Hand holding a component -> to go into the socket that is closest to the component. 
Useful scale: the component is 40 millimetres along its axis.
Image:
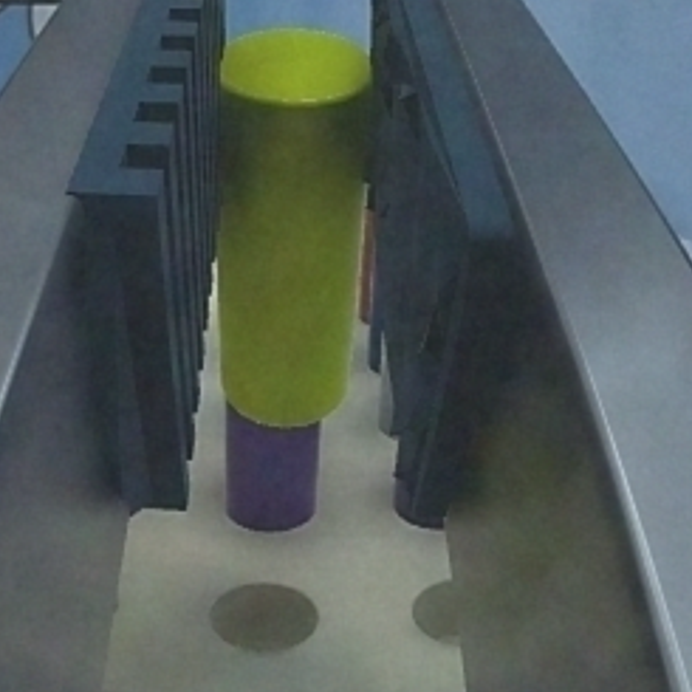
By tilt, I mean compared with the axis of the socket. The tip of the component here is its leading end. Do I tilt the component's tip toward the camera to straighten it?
Yes.
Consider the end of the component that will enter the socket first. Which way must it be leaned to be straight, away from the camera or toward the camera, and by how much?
Toward the camera, 21°
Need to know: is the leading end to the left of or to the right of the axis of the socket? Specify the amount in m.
0.0018 m right
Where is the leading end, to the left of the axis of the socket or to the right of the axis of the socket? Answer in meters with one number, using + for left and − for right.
-0.0018
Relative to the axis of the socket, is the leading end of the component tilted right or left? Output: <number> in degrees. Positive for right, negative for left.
0
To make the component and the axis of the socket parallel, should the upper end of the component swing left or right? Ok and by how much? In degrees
0°
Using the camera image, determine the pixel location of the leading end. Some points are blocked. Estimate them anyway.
(285, 380)
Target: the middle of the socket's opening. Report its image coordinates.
(264, 615)
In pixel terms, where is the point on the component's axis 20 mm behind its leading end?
(289, 245)
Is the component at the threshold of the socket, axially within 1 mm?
No
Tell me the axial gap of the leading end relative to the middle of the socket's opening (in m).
0.0366
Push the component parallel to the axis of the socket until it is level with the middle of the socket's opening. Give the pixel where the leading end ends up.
(278, 615)
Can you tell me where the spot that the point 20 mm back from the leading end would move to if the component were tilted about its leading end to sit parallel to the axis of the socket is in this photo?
(289, 212)
